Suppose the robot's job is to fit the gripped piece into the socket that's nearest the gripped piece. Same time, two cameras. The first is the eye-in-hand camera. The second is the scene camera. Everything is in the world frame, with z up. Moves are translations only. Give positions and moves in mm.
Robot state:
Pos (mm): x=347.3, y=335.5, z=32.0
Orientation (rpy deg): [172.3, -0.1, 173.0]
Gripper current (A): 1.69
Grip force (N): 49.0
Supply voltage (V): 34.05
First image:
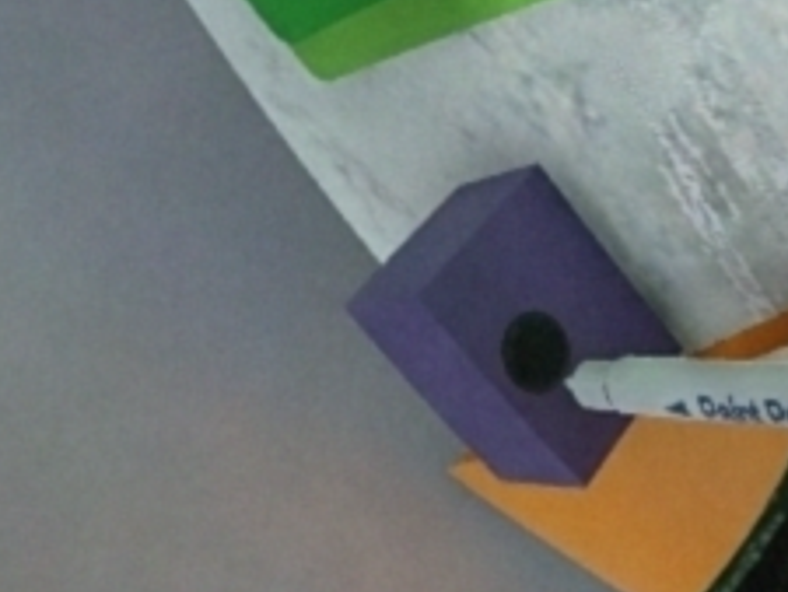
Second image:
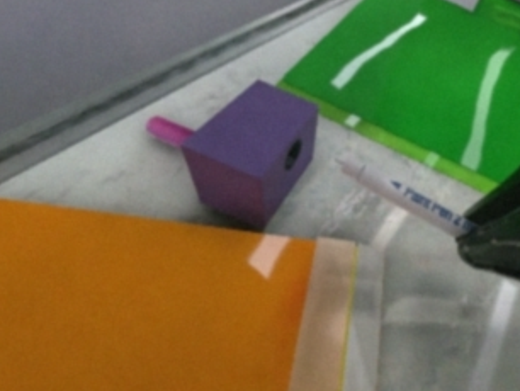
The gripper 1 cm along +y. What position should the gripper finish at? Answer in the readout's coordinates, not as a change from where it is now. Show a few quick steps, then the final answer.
Now at x=347.3, y=335.5, z=32.0
Move by x=0.0, y=10.0, z=0.0
x: 347.3 + 0.0 = 347.3
y: 335.5 + 10.0 = 345.5
z: 32.0 + 0.0 = 32.0
=> x=347.3, y=345.5, z=32.0

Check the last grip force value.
49.0 N
